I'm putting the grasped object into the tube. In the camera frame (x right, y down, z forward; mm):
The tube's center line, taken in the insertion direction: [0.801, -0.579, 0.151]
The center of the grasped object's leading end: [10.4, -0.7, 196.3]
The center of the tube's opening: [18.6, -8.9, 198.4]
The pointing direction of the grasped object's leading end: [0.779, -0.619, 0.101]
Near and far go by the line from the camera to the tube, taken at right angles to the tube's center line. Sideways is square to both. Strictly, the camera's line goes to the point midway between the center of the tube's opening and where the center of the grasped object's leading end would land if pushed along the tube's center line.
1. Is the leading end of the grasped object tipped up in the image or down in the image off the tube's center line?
Up
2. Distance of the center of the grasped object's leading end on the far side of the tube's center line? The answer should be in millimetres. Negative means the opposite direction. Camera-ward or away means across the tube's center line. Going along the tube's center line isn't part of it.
0
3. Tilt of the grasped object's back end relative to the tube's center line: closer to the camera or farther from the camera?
Farther
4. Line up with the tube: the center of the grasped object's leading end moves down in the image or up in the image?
Up
